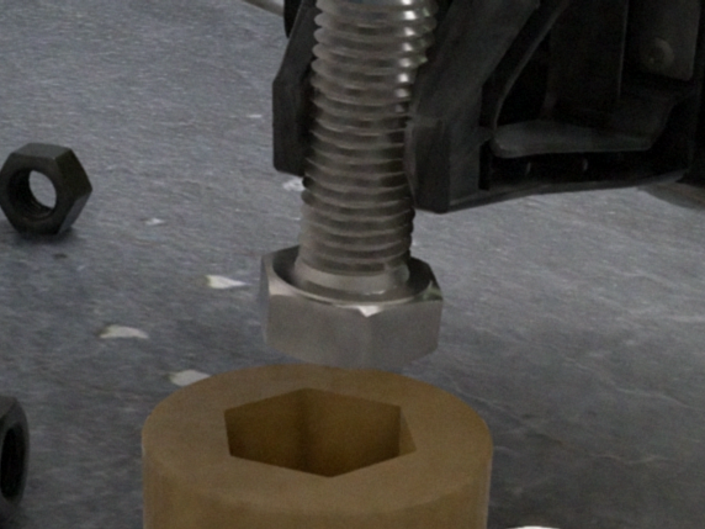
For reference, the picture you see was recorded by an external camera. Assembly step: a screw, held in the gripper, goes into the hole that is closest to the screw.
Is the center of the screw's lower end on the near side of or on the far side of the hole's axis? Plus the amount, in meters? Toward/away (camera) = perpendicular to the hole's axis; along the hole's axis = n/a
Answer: Near side, 0.0036 m
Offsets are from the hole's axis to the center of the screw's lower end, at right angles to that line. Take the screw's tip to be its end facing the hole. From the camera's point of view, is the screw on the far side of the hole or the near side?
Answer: The near side
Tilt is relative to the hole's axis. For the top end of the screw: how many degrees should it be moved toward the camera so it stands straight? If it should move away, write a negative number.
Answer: -2°
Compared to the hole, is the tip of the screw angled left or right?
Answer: Left.
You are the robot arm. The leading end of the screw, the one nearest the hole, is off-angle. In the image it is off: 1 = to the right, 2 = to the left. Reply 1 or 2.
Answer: 2
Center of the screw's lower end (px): x=345, y=336
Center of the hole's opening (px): x=318, y=430
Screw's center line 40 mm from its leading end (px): x=372, y=57
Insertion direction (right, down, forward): [-0.05, 0.89, 0.44]
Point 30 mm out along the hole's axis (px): x=324, y=236
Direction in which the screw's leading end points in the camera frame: [-0.10, 0.88, 0.47]
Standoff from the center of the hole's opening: 0.0166 m
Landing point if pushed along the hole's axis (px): x=341, y=441
